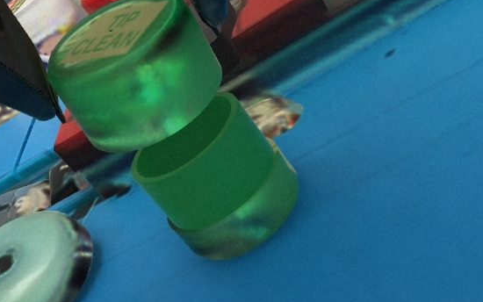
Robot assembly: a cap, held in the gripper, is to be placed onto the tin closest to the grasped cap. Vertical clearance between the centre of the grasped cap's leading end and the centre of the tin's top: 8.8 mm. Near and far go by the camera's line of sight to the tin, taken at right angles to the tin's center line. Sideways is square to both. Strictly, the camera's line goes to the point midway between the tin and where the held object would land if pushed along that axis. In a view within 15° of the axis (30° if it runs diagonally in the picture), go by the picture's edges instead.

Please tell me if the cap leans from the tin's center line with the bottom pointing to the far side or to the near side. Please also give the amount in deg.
8° to the far side
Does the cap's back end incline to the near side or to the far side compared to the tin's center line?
Near side
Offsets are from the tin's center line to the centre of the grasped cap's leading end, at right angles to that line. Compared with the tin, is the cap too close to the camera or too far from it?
Too far
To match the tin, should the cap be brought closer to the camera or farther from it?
Closer
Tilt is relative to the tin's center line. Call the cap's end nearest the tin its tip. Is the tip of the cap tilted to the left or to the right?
The tip is tilted to the left.
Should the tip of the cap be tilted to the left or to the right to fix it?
The tip should be tilted to the right.
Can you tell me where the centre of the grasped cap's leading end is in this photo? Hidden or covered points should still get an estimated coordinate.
(153, 100)
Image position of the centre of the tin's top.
(182, 135)
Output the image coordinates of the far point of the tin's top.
(167, 117)
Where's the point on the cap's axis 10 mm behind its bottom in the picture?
(129, 60)
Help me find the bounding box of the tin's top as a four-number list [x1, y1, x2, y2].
[130, 91, 237, 182]
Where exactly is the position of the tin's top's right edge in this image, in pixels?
(233, 94)
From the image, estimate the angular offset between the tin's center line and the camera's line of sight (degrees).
67
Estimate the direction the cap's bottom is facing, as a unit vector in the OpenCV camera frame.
[0.41, 0.69, 0.60]
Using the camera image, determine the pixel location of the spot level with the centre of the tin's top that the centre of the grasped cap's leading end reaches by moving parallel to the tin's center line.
(180, 132)
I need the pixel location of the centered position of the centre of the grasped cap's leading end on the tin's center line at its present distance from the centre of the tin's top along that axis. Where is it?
(156, 103)
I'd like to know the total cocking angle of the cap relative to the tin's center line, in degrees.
11
